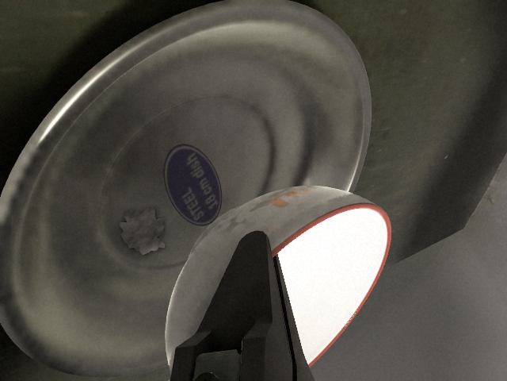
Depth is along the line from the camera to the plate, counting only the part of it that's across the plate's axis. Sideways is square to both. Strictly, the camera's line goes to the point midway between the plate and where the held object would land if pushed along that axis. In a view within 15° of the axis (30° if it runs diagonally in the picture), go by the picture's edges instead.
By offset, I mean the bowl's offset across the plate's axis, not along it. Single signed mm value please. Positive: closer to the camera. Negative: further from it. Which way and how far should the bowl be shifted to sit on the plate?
1.2

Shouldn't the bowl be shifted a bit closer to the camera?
Yes

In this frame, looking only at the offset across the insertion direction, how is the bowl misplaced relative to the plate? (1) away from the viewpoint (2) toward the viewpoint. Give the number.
1

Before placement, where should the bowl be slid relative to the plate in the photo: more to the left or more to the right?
It should be slid more to the right.

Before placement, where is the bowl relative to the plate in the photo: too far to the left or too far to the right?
It's too far to the left.

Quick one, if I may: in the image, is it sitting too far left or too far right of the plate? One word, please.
left
